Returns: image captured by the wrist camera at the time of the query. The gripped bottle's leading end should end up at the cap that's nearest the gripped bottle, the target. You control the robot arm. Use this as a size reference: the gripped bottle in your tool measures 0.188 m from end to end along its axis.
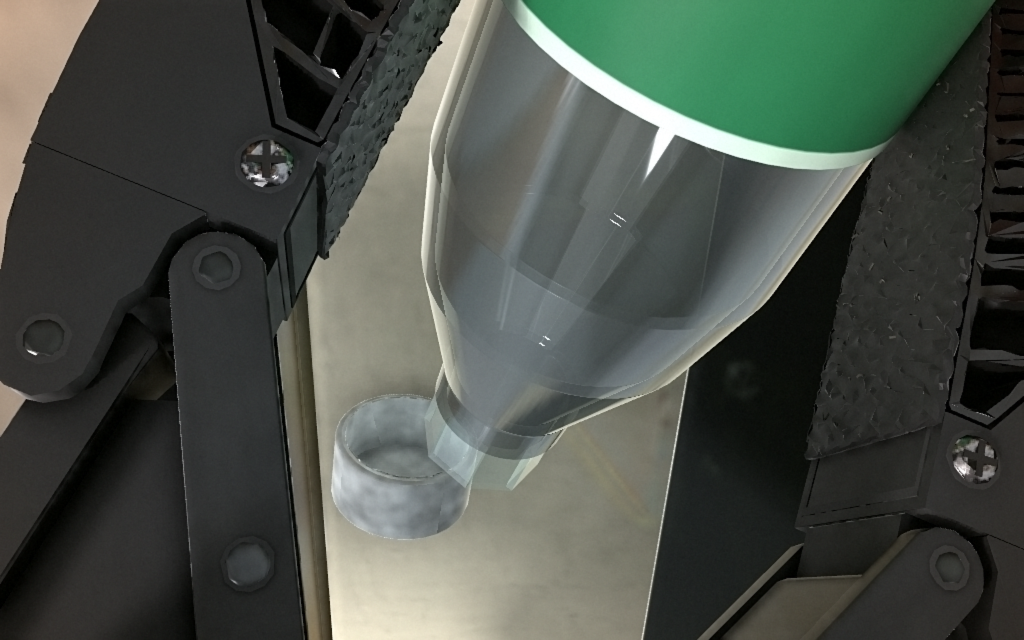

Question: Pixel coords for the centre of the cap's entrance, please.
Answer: (407, 436)
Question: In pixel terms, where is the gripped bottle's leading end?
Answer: (481, 441)
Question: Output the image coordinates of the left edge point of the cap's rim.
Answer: (345, 427)
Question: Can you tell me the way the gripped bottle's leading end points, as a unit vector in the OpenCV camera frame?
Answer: [-0.32, 0.66, 0.67]
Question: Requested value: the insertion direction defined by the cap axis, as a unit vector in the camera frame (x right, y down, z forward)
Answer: [-0.16, 0.83, 0.53]
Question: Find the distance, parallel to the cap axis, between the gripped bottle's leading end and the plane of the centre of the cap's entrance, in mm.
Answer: 7 mm
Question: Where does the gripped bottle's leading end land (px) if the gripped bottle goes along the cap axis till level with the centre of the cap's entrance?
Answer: (476, 467)
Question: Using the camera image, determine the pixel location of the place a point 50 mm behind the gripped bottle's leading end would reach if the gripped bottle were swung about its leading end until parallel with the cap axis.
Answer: (522, 211)
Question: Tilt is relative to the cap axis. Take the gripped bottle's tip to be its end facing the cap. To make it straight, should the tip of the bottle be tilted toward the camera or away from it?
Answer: The tip should be tilted 12° toward the camera.
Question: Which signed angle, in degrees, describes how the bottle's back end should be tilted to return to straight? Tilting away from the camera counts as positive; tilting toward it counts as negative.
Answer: +12°
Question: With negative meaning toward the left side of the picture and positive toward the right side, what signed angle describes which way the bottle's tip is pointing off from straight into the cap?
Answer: -11°
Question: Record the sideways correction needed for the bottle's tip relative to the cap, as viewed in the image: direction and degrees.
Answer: Right, 11°
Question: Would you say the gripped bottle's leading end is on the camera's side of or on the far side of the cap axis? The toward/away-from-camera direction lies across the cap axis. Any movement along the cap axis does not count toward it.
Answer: camera's side
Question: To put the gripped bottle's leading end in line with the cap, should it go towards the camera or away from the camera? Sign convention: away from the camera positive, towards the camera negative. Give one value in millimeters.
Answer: 6
